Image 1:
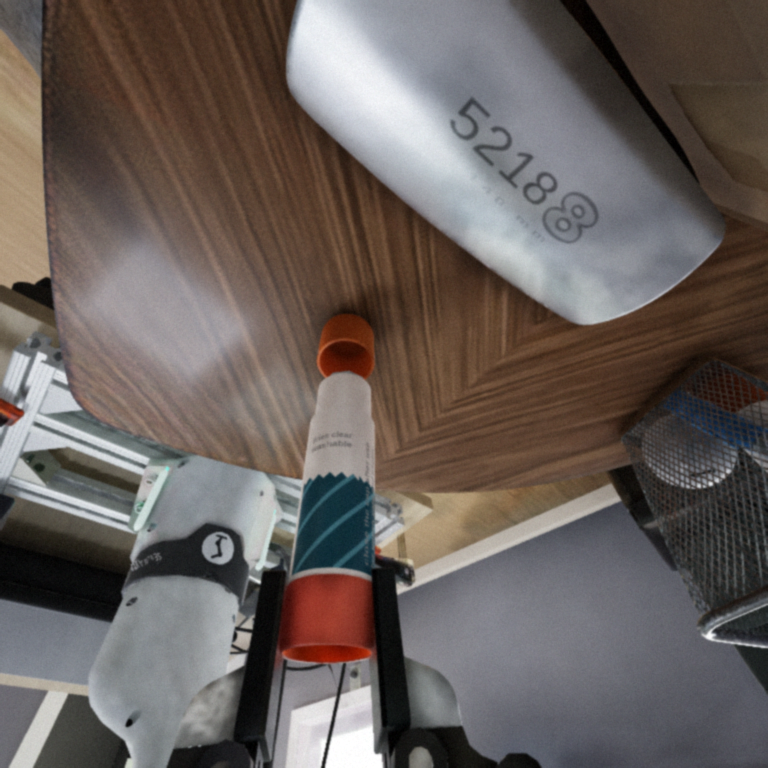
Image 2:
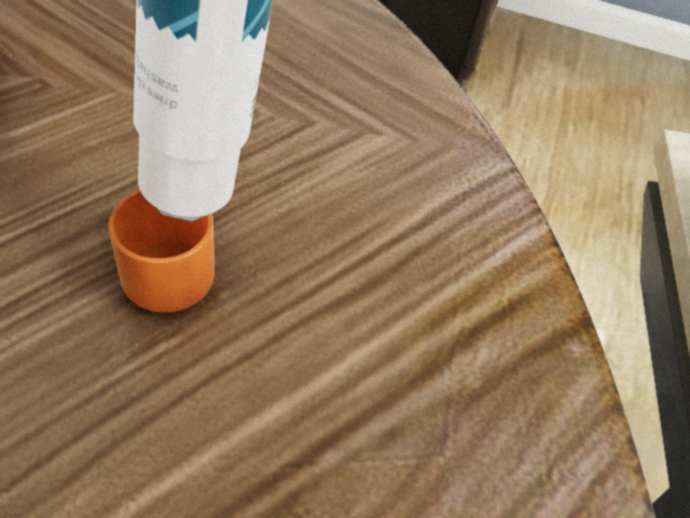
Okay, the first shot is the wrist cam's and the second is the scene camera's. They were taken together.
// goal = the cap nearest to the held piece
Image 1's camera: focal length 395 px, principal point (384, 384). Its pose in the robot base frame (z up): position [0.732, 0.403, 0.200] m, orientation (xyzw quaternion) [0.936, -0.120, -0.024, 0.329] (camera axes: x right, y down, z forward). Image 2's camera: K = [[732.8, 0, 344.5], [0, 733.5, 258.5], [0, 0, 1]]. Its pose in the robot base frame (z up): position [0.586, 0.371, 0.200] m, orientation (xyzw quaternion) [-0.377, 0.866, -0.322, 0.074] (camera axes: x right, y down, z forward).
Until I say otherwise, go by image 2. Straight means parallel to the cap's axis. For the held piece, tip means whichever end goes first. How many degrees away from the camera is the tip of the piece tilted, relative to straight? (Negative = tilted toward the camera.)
-2°
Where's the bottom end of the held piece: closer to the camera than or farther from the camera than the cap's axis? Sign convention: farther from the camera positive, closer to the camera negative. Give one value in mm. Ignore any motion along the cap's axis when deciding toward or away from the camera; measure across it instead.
+1.9
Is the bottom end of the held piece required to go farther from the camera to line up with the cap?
No
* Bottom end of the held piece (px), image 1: (345, 385)
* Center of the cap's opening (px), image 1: (345, 363)
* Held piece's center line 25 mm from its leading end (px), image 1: (342, 429)
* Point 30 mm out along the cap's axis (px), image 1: (342, 406)
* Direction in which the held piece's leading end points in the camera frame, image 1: [-0.02, -0.72, 0.69]
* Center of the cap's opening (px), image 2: (161, 221)
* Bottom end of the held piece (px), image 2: (185, 193)
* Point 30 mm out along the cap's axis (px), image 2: (150, 135)
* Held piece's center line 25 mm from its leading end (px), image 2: (193, 116)
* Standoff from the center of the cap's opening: 7.7 mm
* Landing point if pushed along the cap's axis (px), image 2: (187, 213)
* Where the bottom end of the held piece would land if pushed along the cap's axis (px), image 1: (346, 375)
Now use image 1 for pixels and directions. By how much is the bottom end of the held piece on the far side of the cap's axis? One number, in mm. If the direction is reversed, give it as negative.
+6.9
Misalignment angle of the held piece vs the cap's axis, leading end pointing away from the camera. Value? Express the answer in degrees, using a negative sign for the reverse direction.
-8
